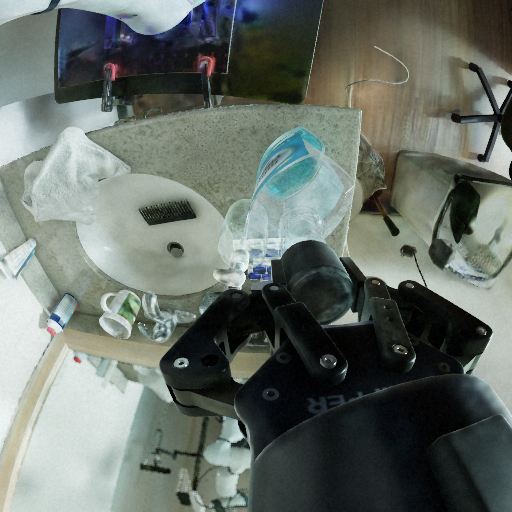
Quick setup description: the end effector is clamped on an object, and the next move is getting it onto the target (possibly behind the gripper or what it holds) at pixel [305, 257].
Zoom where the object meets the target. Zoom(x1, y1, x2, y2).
zoom(220, 210, 390, 380)
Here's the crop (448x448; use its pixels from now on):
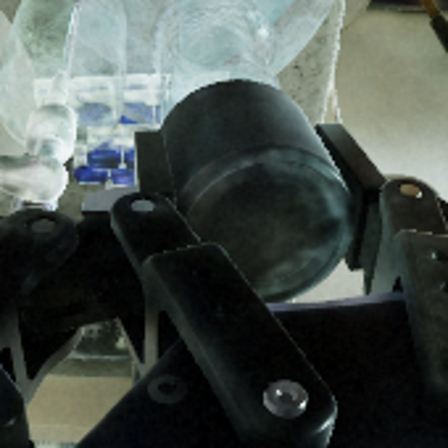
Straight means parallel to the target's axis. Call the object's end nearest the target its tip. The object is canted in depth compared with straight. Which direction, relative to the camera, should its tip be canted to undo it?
Toward the camera
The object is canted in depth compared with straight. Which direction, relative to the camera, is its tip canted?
Away from the camera
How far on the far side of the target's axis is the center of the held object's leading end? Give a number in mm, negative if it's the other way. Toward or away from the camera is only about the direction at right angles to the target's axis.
-3
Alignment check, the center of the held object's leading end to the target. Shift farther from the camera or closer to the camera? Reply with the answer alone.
Farther
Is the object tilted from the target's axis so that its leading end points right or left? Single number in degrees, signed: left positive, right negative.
5.8
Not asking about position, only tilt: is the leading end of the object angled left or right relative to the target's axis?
Left
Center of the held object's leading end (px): [234, 152]
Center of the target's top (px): [224, 125]
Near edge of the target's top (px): [216, 75]
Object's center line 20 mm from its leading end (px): [248, 187]
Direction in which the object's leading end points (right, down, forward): [0.02, -0.37, 0.93]
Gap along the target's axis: 15 mm
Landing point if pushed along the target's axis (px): [229, 117]
